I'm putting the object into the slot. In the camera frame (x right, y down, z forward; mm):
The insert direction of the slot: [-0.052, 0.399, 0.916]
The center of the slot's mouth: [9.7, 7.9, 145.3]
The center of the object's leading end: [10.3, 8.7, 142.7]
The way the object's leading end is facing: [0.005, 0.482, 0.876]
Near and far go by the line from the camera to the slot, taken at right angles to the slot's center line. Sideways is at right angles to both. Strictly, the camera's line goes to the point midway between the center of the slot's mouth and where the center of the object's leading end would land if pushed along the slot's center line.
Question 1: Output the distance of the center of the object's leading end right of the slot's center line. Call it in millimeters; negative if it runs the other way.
1.0
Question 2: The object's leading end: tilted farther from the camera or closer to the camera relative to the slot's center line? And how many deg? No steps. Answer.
4° closer
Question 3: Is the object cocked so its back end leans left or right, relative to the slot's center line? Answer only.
Left
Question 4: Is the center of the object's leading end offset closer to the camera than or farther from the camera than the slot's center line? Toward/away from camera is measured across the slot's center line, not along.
Closer
